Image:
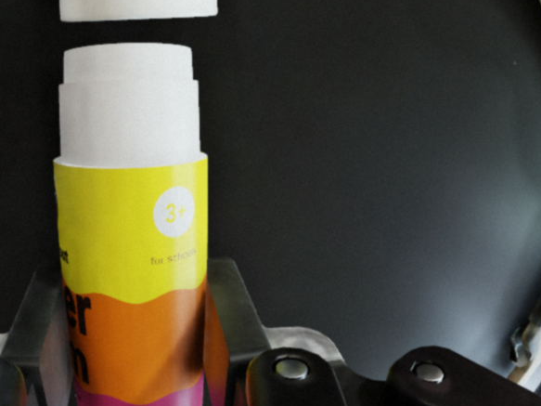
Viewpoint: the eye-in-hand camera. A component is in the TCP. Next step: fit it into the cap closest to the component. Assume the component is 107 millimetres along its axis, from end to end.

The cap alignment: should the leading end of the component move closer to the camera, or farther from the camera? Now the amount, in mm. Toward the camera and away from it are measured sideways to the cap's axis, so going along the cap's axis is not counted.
Unclear from this view: probably between 1.0 mm closer and 20.0 mm farther. I'd look again from closer, or from another side.
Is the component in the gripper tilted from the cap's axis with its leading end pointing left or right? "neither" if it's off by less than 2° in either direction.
neither
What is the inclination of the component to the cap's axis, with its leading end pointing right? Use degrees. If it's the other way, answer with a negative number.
1.1
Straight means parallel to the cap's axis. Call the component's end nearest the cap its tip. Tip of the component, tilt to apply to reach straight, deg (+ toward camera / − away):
13.0°
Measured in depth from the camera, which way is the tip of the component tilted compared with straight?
Away from the camera
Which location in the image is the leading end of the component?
[127, 48]
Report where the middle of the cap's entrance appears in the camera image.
[138, 15]
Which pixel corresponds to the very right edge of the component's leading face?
[190, 47]
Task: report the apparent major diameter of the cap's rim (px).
145
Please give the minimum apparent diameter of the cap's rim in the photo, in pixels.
6
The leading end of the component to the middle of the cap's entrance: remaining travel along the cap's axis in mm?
6.0 mm
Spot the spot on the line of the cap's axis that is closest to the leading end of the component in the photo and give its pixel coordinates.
[140, 45]
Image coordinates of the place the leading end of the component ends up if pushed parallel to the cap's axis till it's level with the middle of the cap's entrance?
[126, 17]
